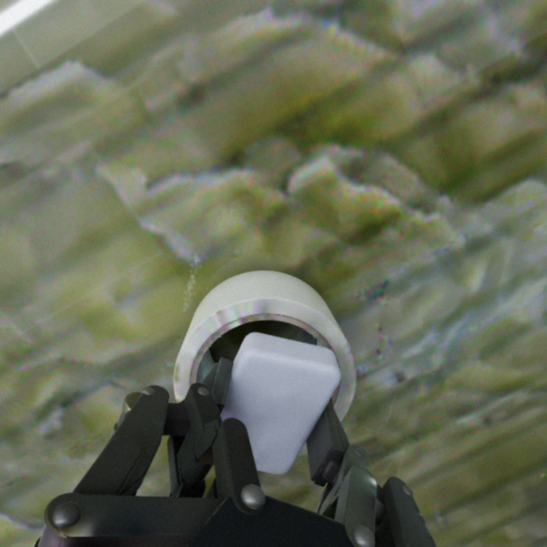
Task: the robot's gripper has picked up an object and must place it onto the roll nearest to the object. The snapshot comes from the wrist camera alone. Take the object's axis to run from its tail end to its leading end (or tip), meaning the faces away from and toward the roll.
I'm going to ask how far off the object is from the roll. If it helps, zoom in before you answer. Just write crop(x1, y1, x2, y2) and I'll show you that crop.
crop(100, 217, 430, 547)
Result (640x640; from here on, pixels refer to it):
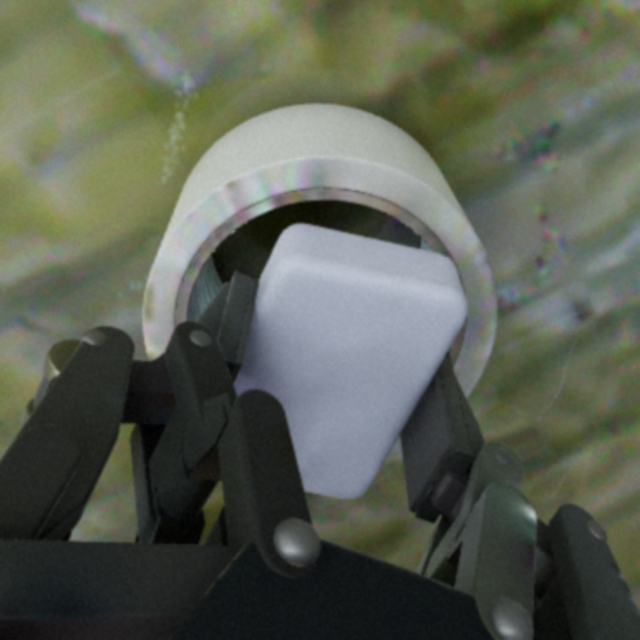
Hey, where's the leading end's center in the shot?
(326, 336)
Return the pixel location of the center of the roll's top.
(322, 325)
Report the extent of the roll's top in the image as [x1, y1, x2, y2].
[143, 157, 498, 473]
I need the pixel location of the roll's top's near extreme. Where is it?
(309, 156)
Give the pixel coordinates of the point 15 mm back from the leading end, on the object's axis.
(325, 369)
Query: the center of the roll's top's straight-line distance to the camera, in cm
21.2 cm
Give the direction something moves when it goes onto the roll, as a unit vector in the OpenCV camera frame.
[-0.06, -0.26, 0.96]
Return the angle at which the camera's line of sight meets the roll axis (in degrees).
31.7°
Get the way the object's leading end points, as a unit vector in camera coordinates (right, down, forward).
[0.00, -0.27, 0.96]
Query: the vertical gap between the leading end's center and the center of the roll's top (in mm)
4.8 mm
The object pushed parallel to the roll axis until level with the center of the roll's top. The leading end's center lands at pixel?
(325, 326)
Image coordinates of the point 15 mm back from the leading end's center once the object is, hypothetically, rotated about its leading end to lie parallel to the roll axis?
(328, 369)
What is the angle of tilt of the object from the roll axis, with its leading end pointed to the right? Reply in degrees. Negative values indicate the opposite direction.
3.3
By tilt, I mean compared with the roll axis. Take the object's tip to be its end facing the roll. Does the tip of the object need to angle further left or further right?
Further left
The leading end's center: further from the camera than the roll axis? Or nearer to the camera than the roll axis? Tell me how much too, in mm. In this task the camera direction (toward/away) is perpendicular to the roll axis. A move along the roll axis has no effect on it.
Further, 0.5 mm
